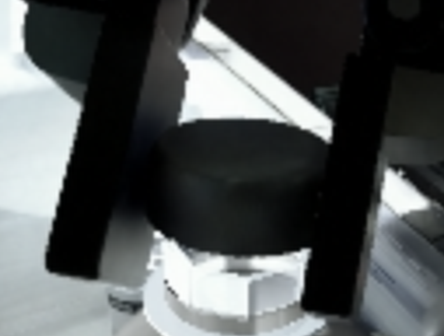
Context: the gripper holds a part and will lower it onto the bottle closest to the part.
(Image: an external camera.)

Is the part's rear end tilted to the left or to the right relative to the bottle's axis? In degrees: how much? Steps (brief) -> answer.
Leading end at [244, 213]
10 mm back along its center line: [247, 155]
If it were straight, that would be at [244, 158]
The difference has a component of 3.6 px to the right
At about 6.68 px/mm, that's 3.6 / 6.68 = 0.5 mm
Its rear end leans asin(0.5 / 10) = 3° that way, so its leading end points to the left
Final answer: 3° right

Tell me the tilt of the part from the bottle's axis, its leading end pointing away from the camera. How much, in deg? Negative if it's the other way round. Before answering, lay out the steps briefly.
If it were straight, the part would be seen about 58° from end-on
It's seen about 63° from end-on
Its rear end leans 63 - 58 = 5° further from the camera, so its leading end points nearer to the camera
Final answer: -5
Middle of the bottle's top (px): [243, 236]
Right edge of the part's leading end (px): [338, 217]
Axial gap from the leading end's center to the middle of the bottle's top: 4.0 mm
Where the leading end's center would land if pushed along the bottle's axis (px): [244, 234]
